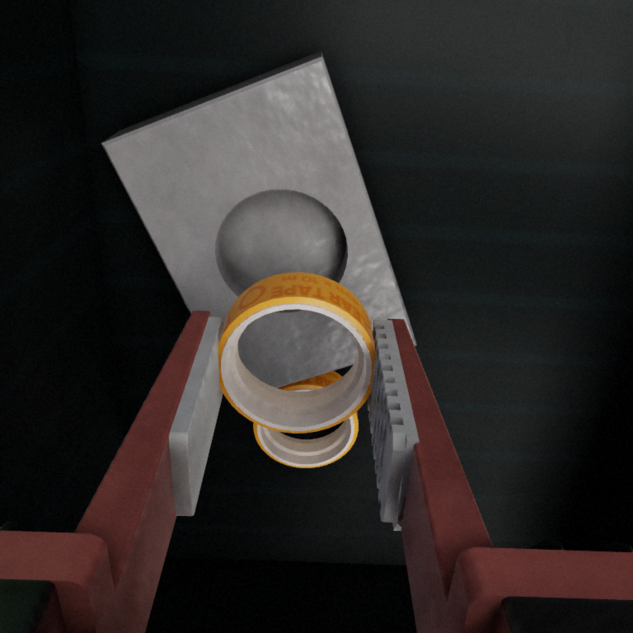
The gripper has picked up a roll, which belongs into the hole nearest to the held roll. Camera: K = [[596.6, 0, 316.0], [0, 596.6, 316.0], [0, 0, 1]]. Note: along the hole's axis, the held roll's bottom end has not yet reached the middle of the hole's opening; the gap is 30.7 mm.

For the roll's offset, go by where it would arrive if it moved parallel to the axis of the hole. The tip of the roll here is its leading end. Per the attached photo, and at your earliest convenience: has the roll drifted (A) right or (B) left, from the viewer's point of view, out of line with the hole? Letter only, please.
A
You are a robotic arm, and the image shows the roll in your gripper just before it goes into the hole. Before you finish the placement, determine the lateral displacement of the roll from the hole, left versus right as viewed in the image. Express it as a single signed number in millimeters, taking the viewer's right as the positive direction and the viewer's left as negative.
+5.9 mm
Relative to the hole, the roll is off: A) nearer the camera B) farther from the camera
B
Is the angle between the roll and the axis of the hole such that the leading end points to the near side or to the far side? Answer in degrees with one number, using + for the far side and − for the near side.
0
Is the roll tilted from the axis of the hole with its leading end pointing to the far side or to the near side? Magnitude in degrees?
0°
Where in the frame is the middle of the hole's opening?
(281, 254)
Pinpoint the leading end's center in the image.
(298, 339)
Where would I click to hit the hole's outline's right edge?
(347, 260)
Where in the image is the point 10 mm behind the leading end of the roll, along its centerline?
(296, 362)
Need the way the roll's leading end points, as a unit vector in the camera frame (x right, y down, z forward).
[0.00, -0.47, 0.88]
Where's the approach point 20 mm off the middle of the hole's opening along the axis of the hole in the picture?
(277, 285)
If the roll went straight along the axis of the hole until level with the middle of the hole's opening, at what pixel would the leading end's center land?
(300, 283)
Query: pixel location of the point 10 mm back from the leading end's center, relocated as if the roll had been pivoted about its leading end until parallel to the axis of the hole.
(297, 362)
